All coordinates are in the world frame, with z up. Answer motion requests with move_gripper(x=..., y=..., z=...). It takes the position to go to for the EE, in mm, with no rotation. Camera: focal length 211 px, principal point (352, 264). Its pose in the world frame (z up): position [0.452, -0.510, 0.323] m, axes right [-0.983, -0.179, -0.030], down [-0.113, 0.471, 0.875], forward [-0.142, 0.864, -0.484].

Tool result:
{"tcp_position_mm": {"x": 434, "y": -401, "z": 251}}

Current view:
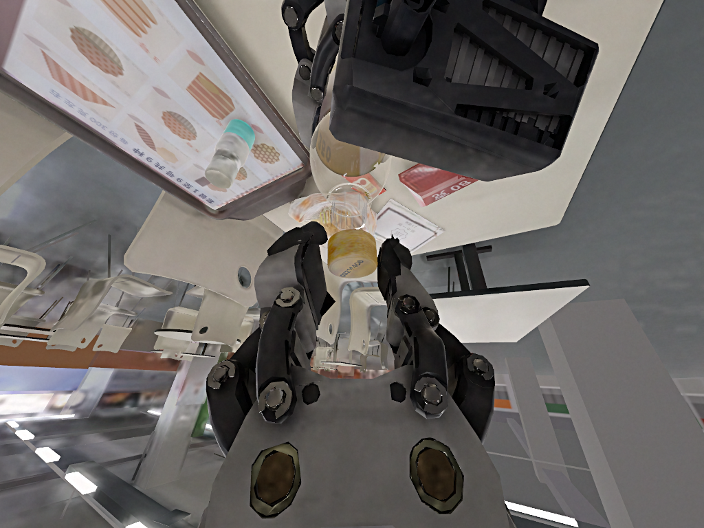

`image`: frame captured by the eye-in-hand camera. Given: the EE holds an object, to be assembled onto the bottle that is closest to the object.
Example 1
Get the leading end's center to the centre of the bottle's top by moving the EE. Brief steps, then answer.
Now at {"x": 434, "y": -401, "z": 251}
Move by {"x": 3, "y": -2, "z": -16}
x: 434 + 3 = 437
y: -401 - 2 = -403
z: 251 - 16 = 235
So: move_gripper(x=437, y=-403, z=235)

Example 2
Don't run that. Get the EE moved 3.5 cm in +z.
move_gripper(x=434, y=-401, z=286)
